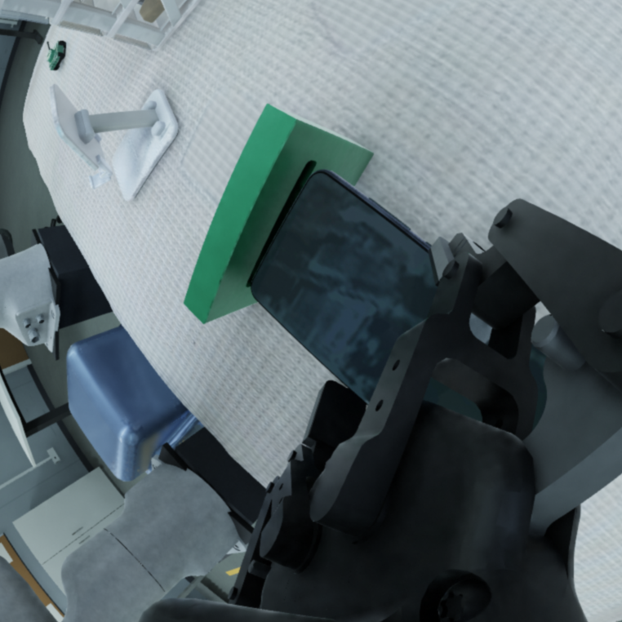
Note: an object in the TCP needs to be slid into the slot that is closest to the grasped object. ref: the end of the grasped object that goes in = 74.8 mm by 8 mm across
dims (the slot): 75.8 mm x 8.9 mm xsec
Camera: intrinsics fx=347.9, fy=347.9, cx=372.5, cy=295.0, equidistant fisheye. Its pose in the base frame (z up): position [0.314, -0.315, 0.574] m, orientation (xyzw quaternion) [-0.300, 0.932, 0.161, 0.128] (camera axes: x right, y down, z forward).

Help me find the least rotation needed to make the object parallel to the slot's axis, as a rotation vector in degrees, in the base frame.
[0, -3, 2]
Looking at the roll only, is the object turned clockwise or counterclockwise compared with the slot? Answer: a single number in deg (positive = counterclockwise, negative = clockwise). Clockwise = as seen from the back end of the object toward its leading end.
0
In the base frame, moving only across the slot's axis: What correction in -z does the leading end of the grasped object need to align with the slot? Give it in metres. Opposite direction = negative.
0.0065
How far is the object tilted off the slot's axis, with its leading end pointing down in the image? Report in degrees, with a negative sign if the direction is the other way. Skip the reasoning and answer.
-3
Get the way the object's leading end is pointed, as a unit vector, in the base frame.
[1.00, -0.04, -0.05]
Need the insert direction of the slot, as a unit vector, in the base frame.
[1.00, 0.00, 0.00]
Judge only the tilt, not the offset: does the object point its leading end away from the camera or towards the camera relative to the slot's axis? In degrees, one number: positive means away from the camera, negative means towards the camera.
2
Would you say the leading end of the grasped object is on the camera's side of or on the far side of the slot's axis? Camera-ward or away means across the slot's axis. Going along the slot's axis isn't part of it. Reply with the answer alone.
Camera's side
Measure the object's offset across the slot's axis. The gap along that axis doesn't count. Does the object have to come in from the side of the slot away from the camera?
No
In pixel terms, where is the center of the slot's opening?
[277, 227]
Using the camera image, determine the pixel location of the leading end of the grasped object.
[280, 230]
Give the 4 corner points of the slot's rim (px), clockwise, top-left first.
[308, 159], [317, 161], [254, 285], [244, 288]
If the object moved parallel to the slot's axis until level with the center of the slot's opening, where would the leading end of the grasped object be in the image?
[272, 224]
